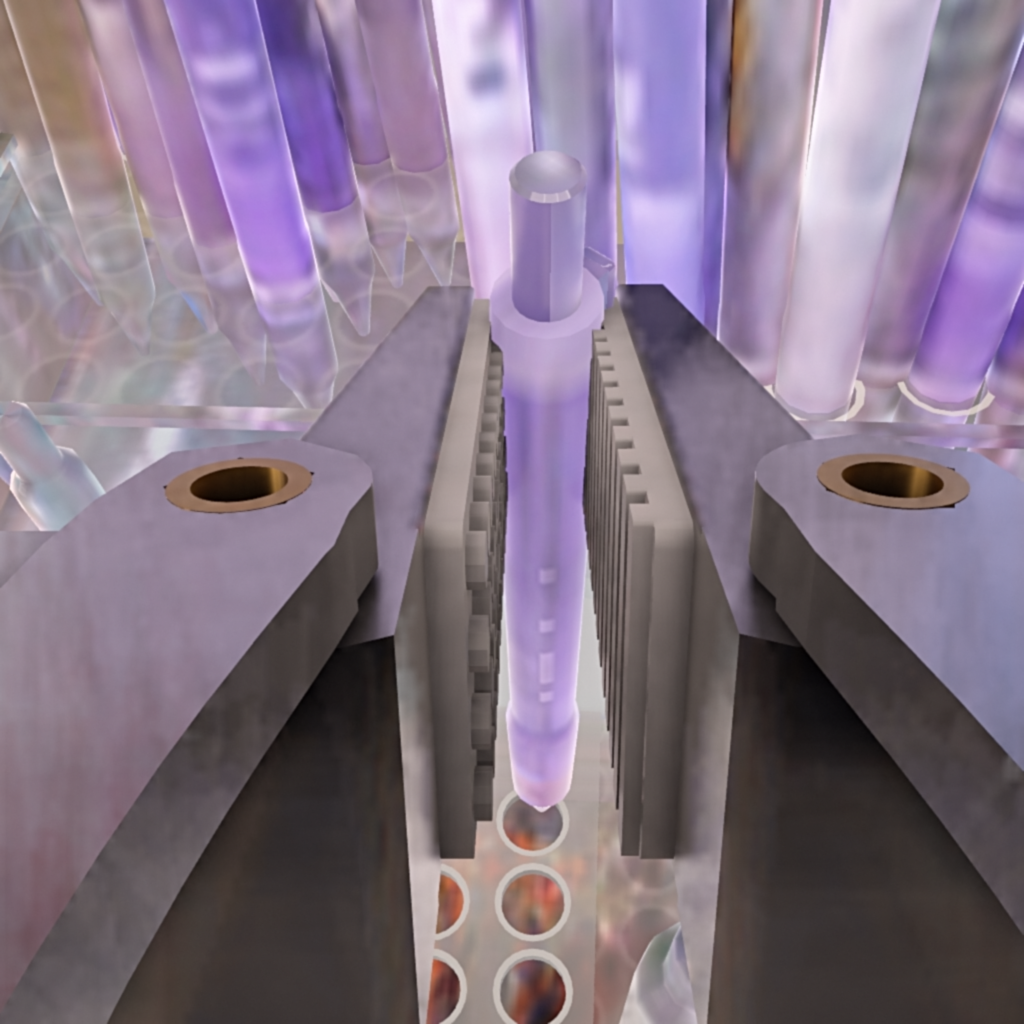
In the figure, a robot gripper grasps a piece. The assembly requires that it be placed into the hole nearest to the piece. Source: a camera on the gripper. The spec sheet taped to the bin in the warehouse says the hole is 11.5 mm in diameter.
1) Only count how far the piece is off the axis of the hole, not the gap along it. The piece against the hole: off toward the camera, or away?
away
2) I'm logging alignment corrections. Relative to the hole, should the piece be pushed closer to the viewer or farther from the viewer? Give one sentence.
It should be pushed closer to the viewer.
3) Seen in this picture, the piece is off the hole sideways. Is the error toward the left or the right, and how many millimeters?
Toward the right, 1.7 mm
